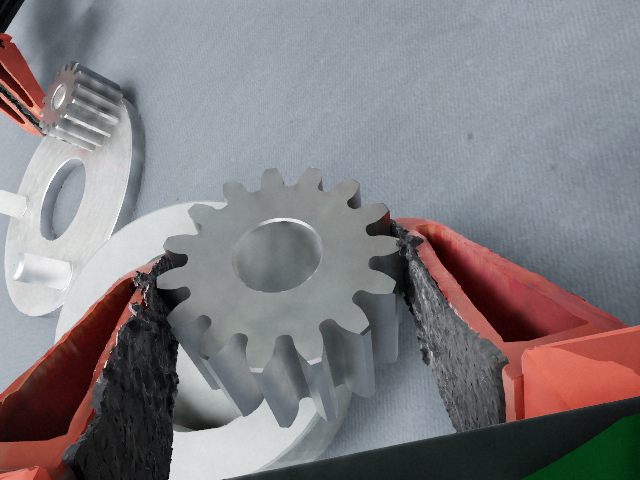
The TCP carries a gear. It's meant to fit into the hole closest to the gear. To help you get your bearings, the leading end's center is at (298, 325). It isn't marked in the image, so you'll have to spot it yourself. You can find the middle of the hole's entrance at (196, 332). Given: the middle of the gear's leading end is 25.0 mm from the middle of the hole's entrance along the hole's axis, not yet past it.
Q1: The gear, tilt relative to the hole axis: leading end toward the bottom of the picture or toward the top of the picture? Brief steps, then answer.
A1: Leading end at (298, 325)
20 mm back along its center line: (282, 270)
If it were straight, that would be at (289, 306)
The difference has a component of 37.1 px toward the top of the picture
At about 5.6 px/mm, that's 37.1 / 5.6 = 6.6 mm
Its rear end leans asin(6.6 / 20) = 19° that way, so its leading end points toward the bottom of the picture
Answer: Down
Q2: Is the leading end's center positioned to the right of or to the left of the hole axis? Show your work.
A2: Leading end at (298, 325), hole at (196, 332)
Gap along the axis ≈ 25.0 mm
Pushed straight in, it lands at (306, 341)
Its miss has a component of 110.6 px to the right
Scale that way ≈ 3.91 px/mm
Offset = 110.6 / 3.91 = 28.3 mm
Answer: Right
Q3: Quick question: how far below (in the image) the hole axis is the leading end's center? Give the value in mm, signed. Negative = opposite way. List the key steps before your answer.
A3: Leading end at (298, 325), hole at (196, 332)
Gap along the axis ≈ 25.0 mm
Pushed straight in, it lands at (306, 341)
Its miss has a component of 9.1 px toward the bottom of the picture
Scale that way ≈ 3.96 px/mm
Offset = 9.1 / 3.96 = 2.3 mm
Answer: +2.3
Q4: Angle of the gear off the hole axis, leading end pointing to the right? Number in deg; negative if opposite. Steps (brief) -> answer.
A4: Leading end at (298, 325)
20 mm back along its center line: (282, 270)
If it were straight, that would be at (289, 306)
The difference has a component of 8.8 px to the left
At about 5.71 px/mm, that's 8.8 / 5.71 = 1.5 mm
Its rear end leans asin(1.5 / 20) = 4° that way, so its leading end points to the right
Answer: +4
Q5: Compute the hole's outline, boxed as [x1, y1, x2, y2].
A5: [103, 244, 289, 432]
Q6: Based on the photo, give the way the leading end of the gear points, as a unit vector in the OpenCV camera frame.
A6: [0.11, 0.61, 0.78]
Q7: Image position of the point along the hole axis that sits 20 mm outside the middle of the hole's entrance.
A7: (172, 319)
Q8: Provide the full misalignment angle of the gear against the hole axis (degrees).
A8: 20°
